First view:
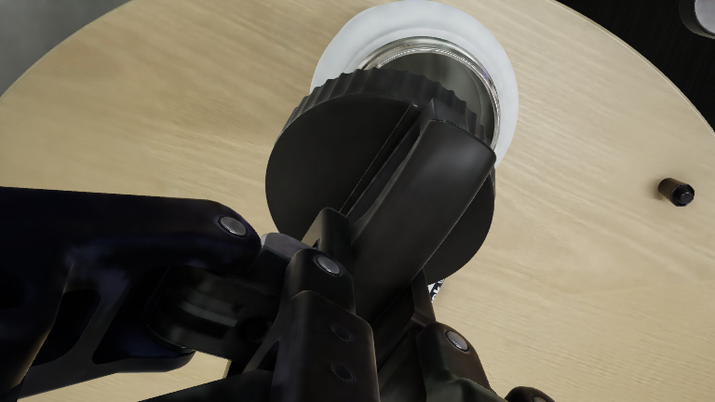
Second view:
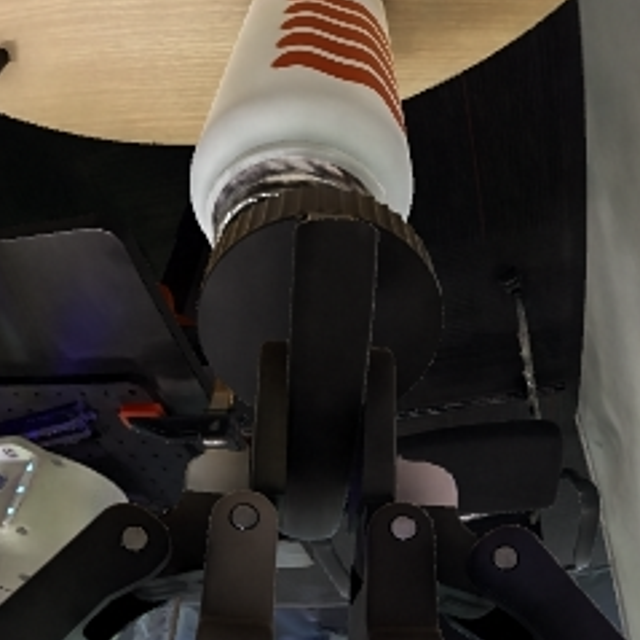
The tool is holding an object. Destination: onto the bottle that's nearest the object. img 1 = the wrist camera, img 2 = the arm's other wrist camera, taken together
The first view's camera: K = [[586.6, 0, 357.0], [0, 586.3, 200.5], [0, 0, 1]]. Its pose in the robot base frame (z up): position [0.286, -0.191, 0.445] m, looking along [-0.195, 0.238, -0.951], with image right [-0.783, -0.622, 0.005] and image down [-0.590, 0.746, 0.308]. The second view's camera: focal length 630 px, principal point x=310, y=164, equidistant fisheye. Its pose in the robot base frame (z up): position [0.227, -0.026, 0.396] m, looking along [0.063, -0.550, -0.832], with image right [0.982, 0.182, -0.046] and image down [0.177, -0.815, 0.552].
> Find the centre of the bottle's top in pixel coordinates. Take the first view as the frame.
x=422, y=127
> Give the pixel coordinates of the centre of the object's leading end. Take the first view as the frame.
x=384, y=169
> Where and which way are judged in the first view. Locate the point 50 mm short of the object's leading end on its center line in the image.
x=359, y=266
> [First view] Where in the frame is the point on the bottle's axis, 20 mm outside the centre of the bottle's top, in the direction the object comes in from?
x=429, y=138
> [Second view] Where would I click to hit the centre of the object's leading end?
x=320, y=294
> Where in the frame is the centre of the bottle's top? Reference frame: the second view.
x=294, y=256
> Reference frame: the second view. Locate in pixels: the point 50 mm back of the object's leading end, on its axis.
x=321, y=395
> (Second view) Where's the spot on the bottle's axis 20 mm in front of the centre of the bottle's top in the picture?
x=290, y=296
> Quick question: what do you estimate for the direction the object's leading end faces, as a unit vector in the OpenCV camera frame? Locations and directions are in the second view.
[0.01, -0.28, 0.96]
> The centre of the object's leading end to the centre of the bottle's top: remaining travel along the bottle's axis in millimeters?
32.3 mm
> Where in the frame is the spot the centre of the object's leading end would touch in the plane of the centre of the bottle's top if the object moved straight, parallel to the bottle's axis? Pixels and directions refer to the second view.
x=323, y=226
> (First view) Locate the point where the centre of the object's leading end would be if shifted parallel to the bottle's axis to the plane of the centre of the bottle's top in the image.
x=380, y=147
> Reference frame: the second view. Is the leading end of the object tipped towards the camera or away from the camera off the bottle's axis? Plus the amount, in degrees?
Away, 17 degrees
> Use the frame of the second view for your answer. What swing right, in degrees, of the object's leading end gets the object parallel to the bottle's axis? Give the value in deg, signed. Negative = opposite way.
1
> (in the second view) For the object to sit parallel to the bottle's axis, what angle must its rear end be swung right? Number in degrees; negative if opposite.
-1
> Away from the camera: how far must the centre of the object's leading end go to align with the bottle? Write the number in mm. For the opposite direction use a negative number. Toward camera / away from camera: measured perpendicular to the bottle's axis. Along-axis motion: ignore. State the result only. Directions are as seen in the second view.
14.5
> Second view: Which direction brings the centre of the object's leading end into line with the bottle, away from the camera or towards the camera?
Away
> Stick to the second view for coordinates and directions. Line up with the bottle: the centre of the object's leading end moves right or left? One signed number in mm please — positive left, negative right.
9.2
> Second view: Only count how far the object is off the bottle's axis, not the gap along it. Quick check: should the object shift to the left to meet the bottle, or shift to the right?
It should shift to the left.
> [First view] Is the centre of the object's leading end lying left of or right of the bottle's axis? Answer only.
Left
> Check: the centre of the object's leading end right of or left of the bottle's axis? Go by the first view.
Left
